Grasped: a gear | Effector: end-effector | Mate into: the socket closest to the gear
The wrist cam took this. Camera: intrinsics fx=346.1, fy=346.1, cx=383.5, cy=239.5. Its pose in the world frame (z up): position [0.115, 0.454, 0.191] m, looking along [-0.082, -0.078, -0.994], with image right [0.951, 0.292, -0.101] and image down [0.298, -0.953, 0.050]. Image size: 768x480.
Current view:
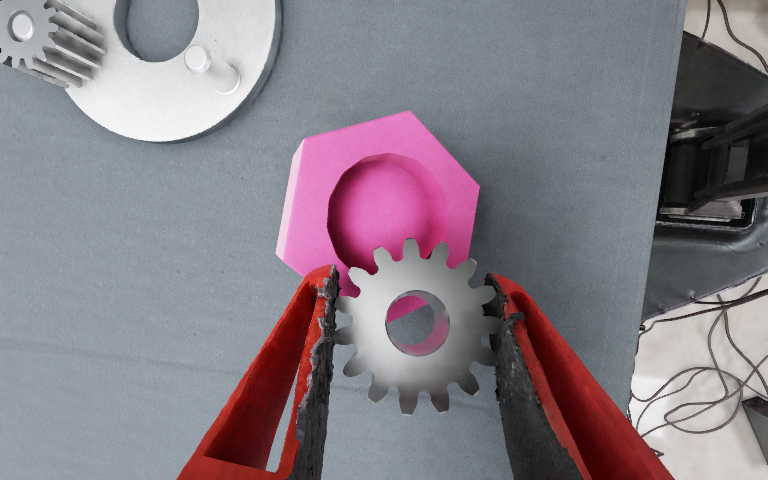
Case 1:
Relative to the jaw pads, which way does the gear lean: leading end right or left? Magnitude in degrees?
left, 1°
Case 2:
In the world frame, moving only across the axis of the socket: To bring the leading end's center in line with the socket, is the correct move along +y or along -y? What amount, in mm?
+y, 31 mm
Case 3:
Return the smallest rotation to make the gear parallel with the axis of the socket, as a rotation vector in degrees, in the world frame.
[6, 24, -7]
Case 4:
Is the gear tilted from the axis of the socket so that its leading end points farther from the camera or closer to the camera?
farther
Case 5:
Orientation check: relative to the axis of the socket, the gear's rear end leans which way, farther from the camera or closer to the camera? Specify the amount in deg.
closer, 25°
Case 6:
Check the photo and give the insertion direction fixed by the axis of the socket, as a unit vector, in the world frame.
[-0.43, -0.14, -0.89]
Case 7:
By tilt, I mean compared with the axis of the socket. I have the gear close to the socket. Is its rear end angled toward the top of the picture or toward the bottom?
Top
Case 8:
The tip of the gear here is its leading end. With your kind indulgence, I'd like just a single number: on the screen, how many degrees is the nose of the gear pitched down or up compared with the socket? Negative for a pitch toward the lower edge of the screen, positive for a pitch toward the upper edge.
-7°
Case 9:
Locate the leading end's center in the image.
(410, 319)
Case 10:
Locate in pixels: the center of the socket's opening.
(392, 219)
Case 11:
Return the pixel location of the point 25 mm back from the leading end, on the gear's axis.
(417, 322)
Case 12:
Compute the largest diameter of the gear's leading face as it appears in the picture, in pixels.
138 px
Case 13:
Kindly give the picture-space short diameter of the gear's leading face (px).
133 px
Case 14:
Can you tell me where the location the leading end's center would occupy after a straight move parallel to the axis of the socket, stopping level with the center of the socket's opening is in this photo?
(390, 308)
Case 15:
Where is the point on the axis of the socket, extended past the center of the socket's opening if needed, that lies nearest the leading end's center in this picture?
(412, 218)
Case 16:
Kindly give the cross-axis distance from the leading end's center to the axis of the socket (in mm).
32 mm
